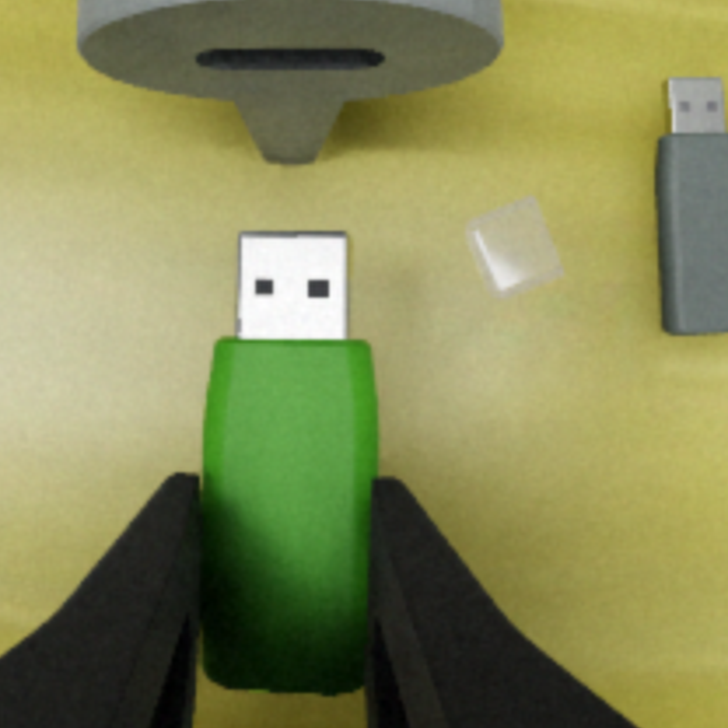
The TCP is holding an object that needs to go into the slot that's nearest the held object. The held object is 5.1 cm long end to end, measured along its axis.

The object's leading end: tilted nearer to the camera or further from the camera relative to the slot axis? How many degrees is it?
0 deg
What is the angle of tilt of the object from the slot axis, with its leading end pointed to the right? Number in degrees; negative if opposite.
1
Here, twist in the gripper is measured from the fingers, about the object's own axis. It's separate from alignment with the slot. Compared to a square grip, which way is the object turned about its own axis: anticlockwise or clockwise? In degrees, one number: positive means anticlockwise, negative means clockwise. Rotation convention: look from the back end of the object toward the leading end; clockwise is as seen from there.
9
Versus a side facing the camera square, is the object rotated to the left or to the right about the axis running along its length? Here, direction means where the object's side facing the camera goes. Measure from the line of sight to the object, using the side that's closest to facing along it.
Left
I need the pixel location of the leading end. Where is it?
[295, 232]
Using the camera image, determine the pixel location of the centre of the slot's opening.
[290, 59]
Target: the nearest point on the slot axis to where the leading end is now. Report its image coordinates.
[290, 232]
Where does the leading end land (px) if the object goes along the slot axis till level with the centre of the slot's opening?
[294, 59]
